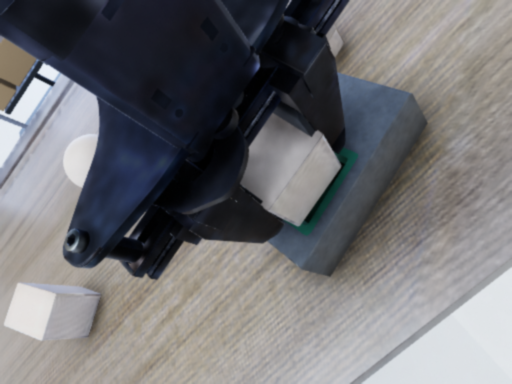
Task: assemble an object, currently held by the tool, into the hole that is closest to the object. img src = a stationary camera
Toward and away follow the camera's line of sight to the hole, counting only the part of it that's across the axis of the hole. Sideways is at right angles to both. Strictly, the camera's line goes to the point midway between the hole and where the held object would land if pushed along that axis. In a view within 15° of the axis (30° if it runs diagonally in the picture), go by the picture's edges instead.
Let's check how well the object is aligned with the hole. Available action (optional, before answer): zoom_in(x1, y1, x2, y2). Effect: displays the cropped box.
zoom_in(200, 80, 400, 280)
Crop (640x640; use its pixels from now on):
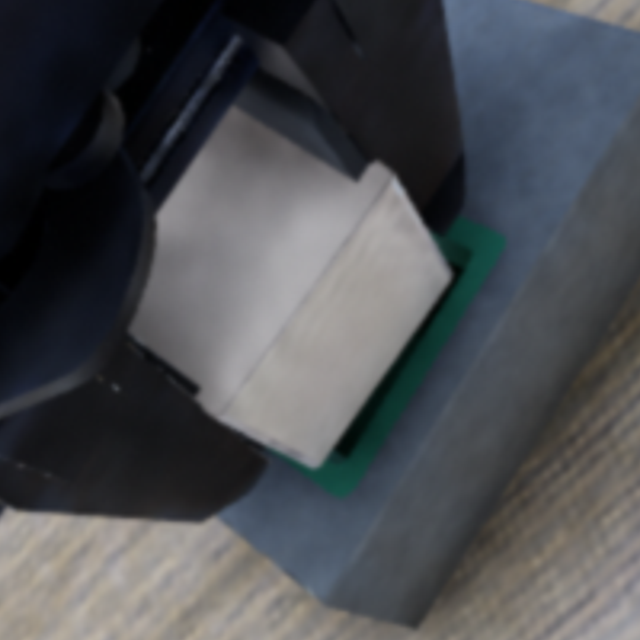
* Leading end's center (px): x=294, y=316
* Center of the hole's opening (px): x=321, y=311
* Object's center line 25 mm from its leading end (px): x=223, y=245
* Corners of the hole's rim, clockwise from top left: x=304, y=171, x=475, y=252, x=340, y=469, x=188, y=363
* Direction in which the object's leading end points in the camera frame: [0.40, 0.28, 0.87]
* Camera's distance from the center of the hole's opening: 15.3 cm
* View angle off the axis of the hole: 36.0 deg
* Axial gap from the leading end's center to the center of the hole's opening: 6 mm
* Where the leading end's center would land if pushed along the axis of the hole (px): x=318, y=331
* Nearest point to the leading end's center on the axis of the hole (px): x=298, y=296
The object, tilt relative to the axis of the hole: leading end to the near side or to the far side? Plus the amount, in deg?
Far side, 11.3 deg
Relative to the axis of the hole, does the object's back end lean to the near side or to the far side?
Near side
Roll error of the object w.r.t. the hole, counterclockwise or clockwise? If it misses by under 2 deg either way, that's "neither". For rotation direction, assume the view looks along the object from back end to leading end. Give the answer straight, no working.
neither
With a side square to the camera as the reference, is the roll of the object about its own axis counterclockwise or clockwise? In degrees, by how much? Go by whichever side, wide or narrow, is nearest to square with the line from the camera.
Counterclockwise, 11.3 deg
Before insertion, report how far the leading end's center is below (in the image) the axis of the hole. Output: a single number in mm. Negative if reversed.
+2
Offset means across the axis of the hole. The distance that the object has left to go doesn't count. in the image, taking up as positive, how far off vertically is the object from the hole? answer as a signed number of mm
-2 mm
